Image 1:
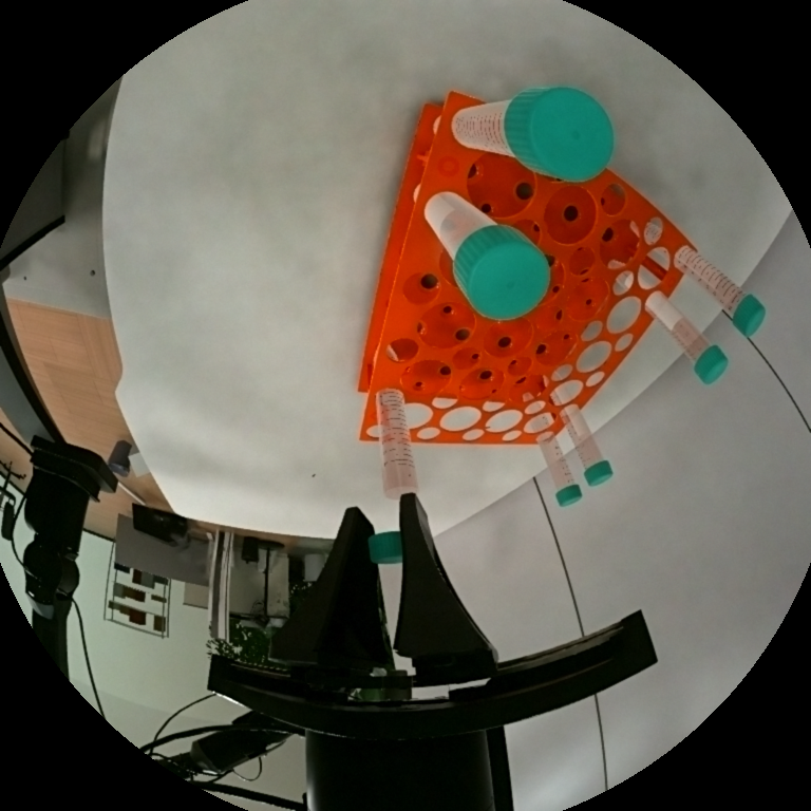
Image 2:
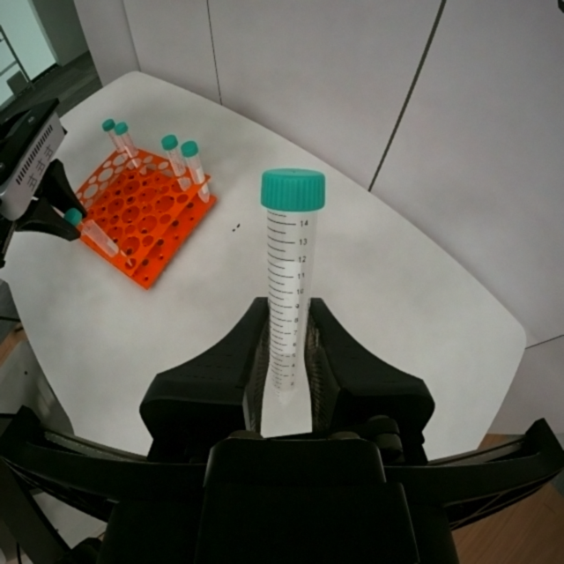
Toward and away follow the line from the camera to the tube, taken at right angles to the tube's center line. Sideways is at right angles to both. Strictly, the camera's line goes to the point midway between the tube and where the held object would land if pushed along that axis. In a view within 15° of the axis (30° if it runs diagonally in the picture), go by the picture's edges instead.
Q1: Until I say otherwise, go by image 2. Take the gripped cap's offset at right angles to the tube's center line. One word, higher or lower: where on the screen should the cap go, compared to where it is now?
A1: higher

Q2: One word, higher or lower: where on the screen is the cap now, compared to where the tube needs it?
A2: lower

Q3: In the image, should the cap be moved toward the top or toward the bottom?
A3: Top
